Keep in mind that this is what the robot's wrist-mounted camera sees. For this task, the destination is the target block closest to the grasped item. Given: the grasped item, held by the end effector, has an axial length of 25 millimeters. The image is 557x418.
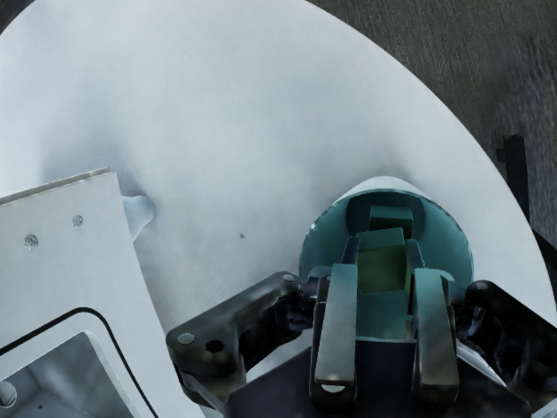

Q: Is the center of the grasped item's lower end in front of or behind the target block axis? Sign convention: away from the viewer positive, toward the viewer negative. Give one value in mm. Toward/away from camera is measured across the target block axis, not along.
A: +2.5

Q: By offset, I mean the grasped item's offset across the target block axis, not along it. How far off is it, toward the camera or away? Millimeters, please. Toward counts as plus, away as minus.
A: -2.5 mm

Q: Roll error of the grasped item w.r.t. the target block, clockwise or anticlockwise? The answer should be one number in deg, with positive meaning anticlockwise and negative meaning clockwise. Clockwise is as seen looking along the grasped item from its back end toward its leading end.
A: +13

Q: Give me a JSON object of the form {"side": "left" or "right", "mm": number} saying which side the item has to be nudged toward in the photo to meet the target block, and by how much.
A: {"side": "right", "mm": 4.6}

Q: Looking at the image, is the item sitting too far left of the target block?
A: Yes

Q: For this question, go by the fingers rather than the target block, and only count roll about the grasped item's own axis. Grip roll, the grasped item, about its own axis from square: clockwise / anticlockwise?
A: Anticlockwise

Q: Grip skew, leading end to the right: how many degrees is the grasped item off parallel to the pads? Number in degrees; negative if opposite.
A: +1

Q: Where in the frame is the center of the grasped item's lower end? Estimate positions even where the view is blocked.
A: (382, 250)

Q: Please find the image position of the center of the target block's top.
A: (389, 238)

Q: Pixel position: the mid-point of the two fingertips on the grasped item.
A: (381, 258)

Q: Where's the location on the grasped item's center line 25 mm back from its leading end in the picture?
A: (381, 271)

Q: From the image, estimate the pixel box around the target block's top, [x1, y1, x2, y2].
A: [366, 216, 414, 260]

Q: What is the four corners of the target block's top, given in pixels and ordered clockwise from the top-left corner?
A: (369, 216), (414, 219), (409, 260), (366, 257)

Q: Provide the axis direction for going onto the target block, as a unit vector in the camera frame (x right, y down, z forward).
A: [0.09, -0.17, 0.98]

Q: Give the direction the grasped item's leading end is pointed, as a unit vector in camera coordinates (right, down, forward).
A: [0.09, -0.18, 0.98]

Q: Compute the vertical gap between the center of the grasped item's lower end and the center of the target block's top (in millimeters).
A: 10.9 mm

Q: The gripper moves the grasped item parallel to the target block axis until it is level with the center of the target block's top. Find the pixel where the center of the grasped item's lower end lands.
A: (382, 243)

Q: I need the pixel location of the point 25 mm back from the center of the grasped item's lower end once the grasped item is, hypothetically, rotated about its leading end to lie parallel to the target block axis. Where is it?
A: (381, 270)
